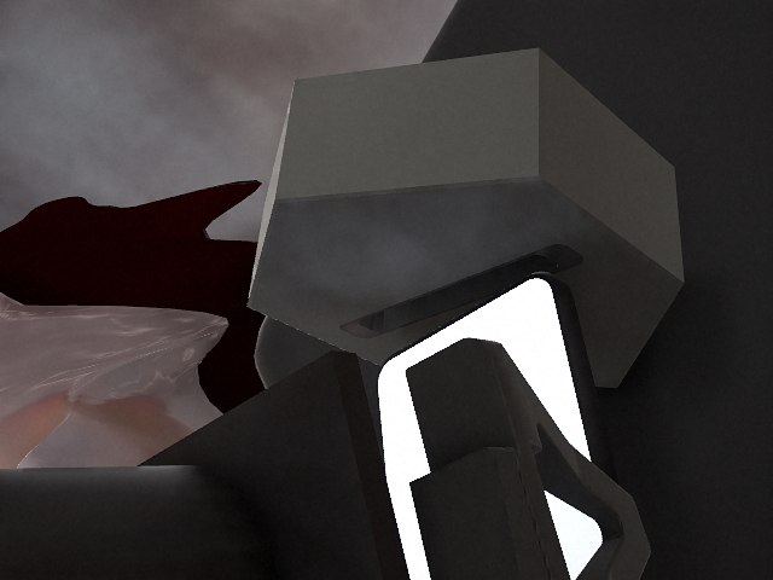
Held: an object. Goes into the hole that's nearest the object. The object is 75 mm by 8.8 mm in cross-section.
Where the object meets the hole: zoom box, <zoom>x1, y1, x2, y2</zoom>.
<zoom>270, 100, 670, 500</zoom>
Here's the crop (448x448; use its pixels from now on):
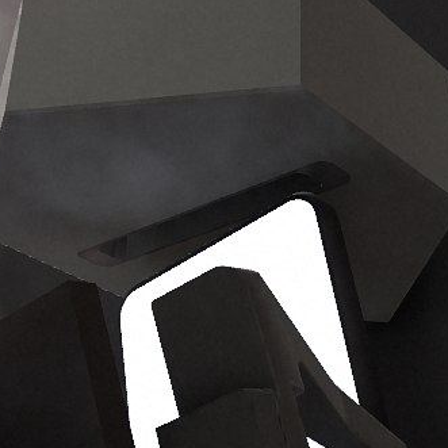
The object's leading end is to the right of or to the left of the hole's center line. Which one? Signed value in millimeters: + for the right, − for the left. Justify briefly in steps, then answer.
Leading end at (215, 244), hole at (201, 220)
Gap along the axis ≈ 8.0 mm
Pushed straight in, it lands at (216, 219)
Its miss has a component of 15.5 px to the right
Scale that way ≈ 3.57 px/mm
Offset = 15.5 / 3.57 = 4.3 mm
Final answer: 4.3
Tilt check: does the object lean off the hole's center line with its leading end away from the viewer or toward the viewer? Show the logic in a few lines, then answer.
If it were straight, the object would be seen about 64° from end-on
It's seen about 59° from end-on
Its back end leans 64 - 59 = 5° toward the viewer, so its leading end points away from the viewer
Final answer: away
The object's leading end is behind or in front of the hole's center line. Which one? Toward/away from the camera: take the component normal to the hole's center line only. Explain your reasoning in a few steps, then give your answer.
Leading end at (215, 244), hole at (201, 220)
Gap along the axis ≈ 8.0 mm
Pushed straight in, it lands at (216, 219)
Its miss has a component of 2.5 px toward the viewer
Scale that way ≈ 1.62 px/mm
Offset = 2.5 / 1.62 = 1.5 mm
Final answer: in front
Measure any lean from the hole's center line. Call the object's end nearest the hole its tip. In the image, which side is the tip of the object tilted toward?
Left
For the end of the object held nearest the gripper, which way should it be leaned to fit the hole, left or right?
left
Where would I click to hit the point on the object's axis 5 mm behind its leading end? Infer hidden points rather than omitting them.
(218, 260)
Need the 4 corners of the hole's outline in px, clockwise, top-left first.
(94, 248), (300, 170), (327, 188), (120, 261)
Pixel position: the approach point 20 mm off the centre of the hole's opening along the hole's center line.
(197, 286)
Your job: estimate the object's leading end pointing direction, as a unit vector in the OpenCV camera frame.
[-0.09, -0.83, 0.55]
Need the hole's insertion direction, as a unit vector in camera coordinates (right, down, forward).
[0.08, -0.89, 0.46]
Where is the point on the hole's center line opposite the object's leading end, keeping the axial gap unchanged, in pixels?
(199, 246)
